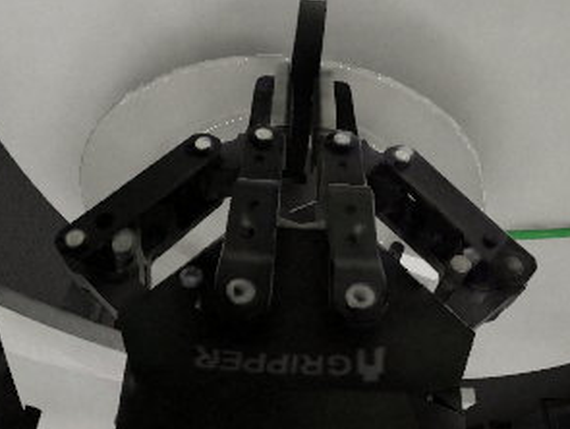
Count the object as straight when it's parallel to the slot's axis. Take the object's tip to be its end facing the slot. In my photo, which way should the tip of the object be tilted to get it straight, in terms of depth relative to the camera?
Toward the camera
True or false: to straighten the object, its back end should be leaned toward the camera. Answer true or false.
false
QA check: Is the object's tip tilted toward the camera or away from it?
The tip is tilted 14.3° away from the camera.
